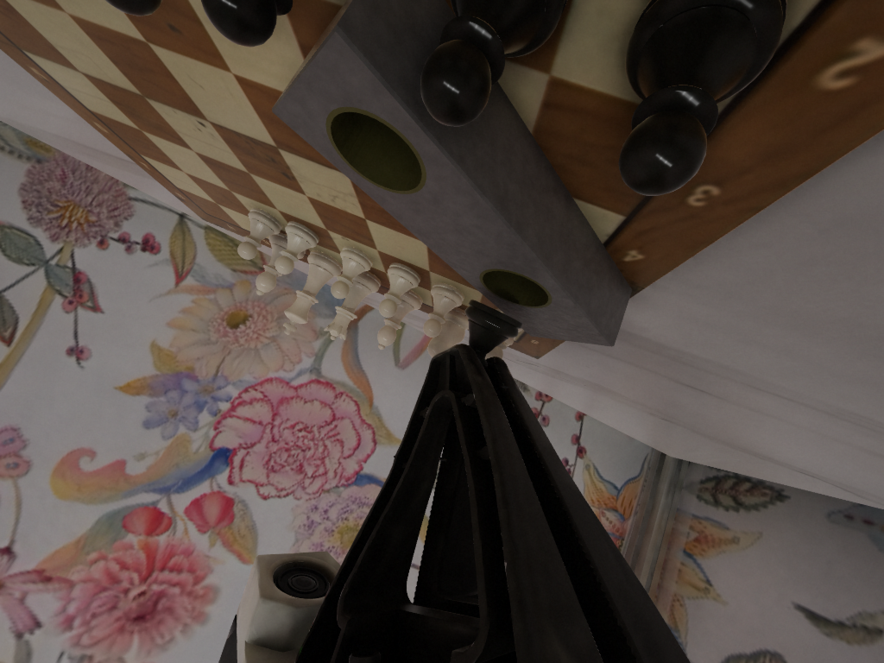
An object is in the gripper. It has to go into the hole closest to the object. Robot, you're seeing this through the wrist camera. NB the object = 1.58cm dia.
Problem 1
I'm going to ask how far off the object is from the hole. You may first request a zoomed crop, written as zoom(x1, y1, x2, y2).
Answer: zoom(460, 250, 600, 390)
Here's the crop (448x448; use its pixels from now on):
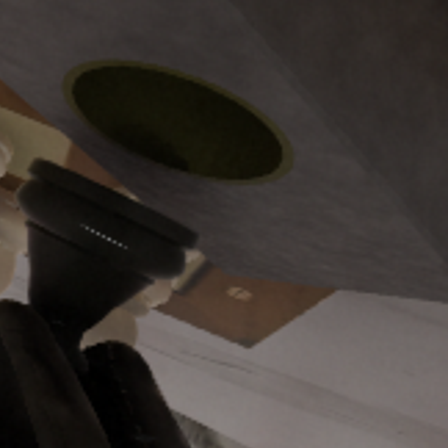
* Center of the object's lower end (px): [117, 194]

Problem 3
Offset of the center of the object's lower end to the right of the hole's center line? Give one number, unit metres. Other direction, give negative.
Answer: -0.002

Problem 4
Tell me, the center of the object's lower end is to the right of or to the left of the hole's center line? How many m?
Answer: Left, 0.002 m
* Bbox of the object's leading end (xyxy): [34, 154, 202, 234]

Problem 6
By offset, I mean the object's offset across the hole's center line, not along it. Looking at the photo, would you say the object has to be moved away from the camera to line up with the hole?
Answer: No
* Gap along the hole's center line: 0.005 m
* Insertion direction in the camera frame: [0.40, -0.89, 0.22]
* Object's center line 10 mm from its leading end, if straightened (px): [73, 299]
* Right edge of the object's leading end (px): [202, 235]
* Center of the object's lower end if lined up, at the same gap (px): [152, 179]

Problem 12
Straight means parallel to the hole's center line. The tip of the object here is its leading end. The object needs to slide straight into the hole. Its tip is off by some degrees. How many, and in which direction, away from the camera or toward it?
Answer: 18 degrees, toward the camera.
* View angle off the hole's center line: 67°
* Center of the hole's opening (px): [174, 126]
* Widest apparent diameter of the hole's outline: 222 px
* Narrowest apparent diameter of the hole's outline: 88 px
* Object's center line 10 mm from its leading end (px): [65, 299]
